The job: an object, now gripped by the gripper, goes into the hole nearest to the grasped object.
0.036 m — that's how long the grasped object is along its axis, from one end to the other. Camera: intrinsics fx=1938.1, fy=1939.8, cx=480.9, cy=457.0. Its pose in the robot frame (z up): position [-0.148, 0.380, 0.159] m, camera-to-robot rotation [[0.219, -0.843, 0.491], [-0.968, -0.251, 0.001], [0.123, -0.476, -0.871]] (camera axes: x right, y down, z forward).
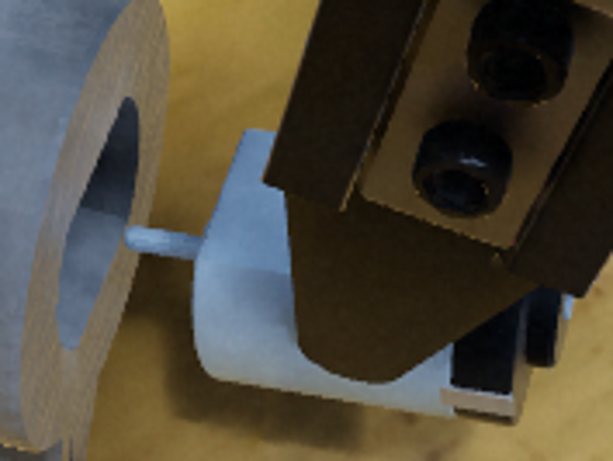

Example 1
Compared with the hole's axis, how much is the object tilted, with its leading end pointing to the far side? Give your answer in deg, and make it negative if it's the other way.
7
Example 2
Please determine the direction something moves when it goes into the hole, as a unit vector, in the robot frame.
[0.00, 1.00, 0.00]
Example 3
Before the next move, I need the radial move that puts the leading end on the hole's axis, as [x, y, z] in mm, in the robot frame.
[0.3, 0.0, 0.3]
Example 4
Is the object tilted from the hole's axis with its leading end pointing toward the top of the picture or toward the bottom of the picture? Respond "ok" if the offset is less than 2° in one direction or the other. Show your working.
Leading end at (128, 237)
30 mm back along its center line: (493, 295)
If it were straight, that would be at (489, 331)
The difference has a component of 34.9 px toward the top of the picture
At about 12.63 px/mm, that's 34.9 / 12.63 = 2.8 mm
Its rear end leans asin(2.8 / 30) = 5° that way, so its leading end points toward the bottom of the picture
Final answer: down
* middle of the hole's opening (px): (100, 224)
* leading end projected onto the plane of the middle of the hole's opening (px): (99, 229)
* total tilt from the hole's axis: 9°
